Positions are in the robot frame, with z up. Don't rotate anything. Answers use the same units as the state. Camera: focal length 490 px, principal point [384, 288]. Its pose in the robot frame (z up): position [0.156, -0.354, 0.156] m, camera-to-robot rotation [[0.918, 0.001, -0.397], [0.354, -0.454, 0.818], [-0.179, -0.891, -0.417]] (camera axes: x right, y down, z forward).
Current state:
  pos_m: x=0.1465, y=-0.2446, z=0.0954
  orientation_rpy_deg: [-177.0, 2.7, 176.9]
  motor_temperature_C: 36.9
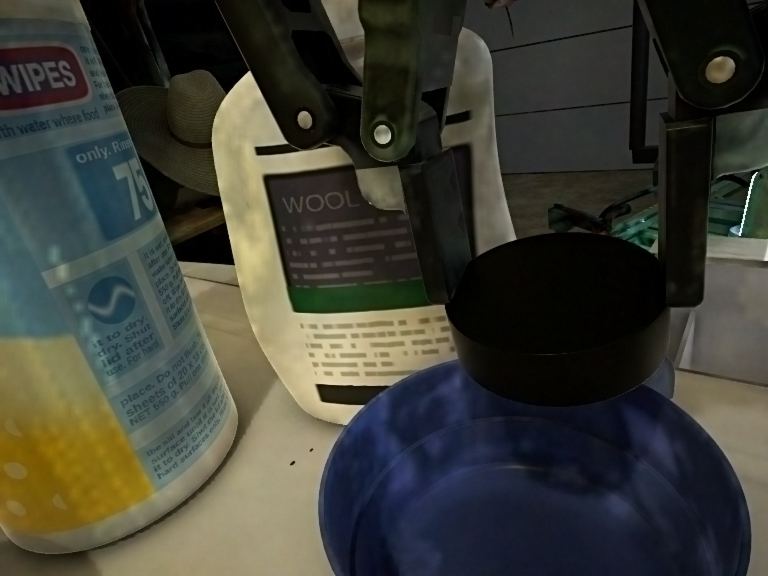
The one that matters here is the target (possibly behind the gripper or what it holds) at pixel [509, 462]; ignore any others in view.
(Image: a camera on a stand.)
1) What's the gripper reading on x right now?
0.1465
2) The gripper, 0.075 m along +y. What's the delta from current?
x=0.0000, y=0.0750, z=0.0000
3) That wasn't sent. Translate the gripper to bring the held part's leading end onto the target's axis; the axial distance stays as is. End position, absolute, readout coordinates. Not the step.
x=0.1344, y=-0.2537, z=0.0954
